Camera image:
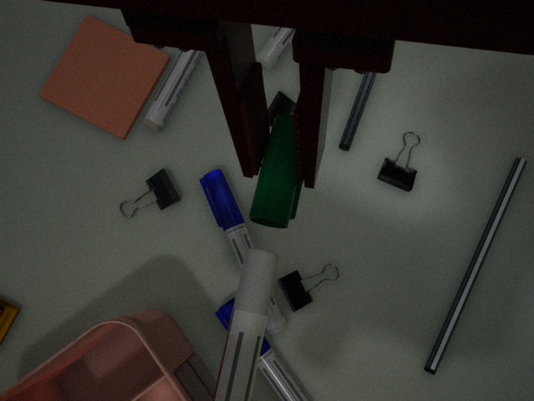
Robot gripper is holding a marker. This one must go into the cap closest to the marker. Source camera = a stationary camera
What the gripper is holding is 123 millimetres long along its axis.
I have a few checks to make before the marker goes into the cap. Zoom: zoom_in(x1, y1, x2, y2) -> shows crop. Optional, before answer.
zoom_in(140, 160, 360, 380)
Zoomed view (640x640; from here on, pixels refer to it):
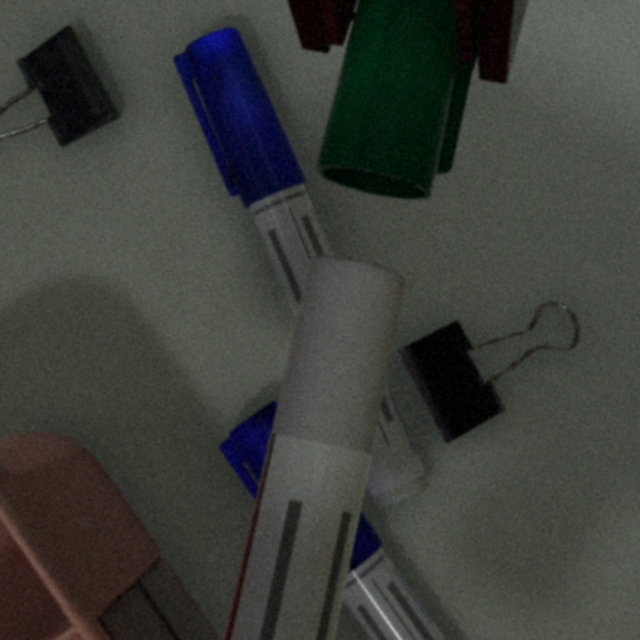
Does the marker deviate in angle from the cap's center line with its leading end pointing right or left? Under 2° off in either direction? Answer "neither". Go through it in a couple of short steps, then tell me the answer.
Leading end at (359, 266)
30 mm back along its center line: (311, 490)
If it were straight, that would be at (308, 490)
The difference has a component of 2.7 px right
At about 7.69 px/mm, that's 2.7 / 7.69 = 0.4 mm
Its back end leans asin(0.4 / 30) = 1° that way, so its leading end points left
So: neither
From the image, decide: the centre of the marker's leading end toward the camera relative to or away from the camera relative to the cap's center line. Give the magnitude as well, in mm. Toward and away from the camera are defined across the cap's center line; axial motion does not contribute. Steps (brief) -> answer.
Leading end at (359, 266), cap at (373, 183)
Gap along the axis ≈ 11.2 mm
Pushed straight in, it lands at (376, 186)
Its miss has a component of 2.7 px away from the camera
Scale that way ≈ 1.42 px/mm
Offset = 2.7 / 1.42 = 1.9 mm
So: away, 1.9 mm
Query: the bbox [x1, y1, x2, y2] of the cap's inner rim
[321, 167, 425, 198]
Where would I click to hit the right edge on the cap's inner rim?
(425, 194)
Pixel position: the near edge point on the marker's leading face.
(360, 258)
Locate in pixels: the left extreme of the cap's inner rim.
(321, 171)
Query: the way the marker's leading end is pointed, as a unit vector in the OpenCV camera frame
[0.21, -0.95, 0.24]
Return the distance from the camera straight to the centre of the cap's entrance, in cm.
20.8 cm
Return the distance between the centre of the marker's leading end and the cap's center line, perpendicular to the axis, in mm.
2.0 mm
